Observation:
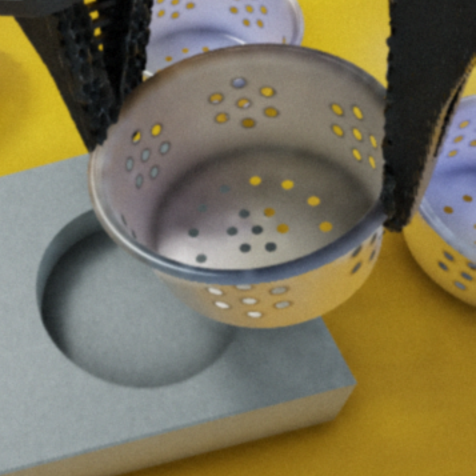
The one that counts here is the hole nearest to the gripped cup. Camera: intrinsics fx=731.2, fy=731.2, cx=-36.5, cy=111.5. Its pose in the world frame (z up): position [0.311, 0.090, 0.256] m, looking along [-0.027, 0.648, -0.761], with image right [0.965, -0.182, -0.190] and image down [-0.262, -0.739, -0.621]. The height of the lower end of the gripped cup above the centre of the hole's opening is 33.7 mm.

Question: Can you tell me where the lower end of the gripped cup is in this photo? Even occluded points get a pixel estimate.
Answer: (257,231)

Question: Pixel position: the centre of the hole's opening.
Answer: (135,286)

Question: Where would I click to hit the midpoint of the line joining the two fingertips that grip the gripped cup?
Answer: (238,187)

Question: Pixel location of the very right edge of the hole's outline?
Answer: (241,304)

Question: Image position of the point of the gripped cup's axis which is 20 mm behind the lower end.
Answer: (244,187)

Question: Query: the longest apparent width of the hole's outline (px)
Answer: 207

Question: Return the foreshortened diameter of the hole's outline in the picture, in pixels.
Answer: 185

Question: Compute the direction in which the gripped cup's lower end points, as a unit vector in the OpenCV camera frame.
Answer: [0.41, 0.67, 0.62]

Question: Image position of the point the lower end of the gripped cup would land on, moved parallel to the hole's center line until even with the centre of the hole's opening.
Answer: (244,285)

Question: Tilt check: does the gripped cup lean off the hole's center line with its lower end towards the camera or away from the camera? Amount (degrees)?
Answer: 3° towards

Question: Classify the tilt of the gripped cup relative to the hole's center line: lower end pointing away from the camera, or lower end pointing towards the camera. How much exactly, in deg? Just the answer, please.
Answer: 3° towards

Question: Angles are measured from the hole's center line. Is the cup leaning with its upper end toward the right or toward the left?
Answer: Its upper end is leaning toward the left.

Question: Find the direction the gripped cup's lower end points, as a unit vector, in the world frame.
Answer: [0.21, -0.17, -0.96]
